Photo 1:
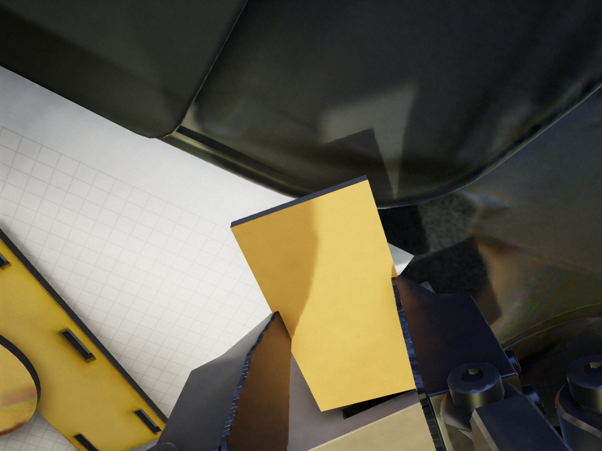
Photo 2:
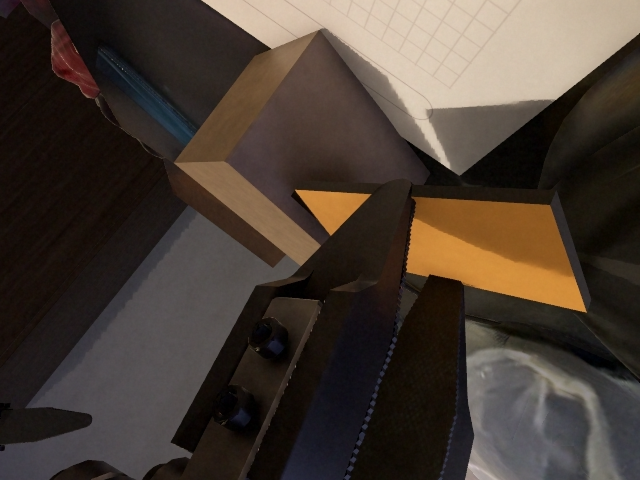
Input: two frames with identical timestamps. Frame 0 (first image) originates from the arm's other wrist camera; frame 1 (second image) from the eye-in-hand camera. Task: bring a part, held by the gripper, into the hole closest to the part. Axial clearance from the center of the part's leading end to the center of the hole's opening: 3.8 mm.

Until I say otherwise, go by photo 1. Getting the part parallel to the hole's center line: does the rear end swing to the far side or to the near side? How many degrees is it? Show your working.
If it were straight, the part would be seen about 42° from end-on
It's seen about 46° from end-on
Its rear end leans 46 - 42 = 4° to the far side, so its leading end points to the near side
So: Near side, 4 degrees
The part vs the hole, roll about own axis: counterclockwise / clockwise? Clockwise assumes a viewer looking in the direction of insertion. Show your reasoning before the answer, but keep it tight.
Across its leading end, its midline runs from [322, 411] to [429, 380]
Matched to the hole, that would run from [322, 413] to [428, 378]
So it's rolled about 4° clockwise
So: Clockwise
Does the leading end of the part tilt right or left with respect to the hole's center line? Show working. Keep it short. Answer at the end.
Leading end at [375, 396]
50 mm back along its center line: [316, 243]
If it were straight, that would be at [294, 260]
The difference has a component of 27.5 px right
At about 4.37 px/mm, that's 27.5 / 4.37 = 6.3 mm
Its rear end leans asin(6.3 / 50) = 7° that way, so its leading end points left
So: Left
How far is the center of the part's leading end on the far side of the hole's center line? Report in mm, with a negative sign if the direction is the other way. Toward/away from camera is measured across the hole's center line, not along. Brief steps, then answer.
Photo 1: leading end at [375, 396], hole at [394, 392]
Photo 2: leading end at [325, 222], hole at [330, 225]
Let g be the gap along the axis, d the offset away from photo 1's camera, and s the offset to the right in photo 1
s ≈ -4.9 mm
In photo 1 it looks 1.5 mm out along the axis: 0.67 g + 0.74 d + 0.02 s = 1.5
In photo 2 it looks -0.4 mm across the axis (down is positive): -0.95 d + 0.33 s = -0.4
Solving: g = 3.8 mm, d = -1.3 mm
So: -1.3
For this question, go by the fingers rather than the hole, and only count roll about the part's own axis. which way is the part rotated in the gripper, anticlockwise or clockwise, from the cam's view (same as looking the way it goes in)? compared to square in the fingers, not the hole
anticlockwise
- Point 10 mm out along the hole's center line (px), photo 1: [380, 369]
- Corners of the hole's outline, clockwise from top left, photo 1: [341, 409], [444, 364], [449, 373], [343, 419]
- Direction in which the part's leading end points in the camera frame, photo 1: [0.33, 0.84, 0.43]
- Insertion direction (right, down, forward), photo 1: [0.43, 0.77, 0.48]
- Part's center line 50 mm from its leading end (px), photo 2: [508, 250]
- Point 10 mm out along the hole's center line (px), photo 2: [353, 228]
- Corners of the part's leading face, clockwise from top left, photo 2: [297, 180], [354, 250], [349, 259], [290, 189]
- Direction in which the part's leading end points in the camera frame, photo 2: [-0.69, -0.13, 0.71]
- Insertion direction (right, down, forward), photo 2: [-0.59, -0.12, 0.80]
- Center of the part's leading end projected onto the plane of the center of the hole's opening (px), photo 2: [316, 221]
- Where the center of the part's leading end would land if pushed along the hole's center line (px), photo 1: [380, 404]
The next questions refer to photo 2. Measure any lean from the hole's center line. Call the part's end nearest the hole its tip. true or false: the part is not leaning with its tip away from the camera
true
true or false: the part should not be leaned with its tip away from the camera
false
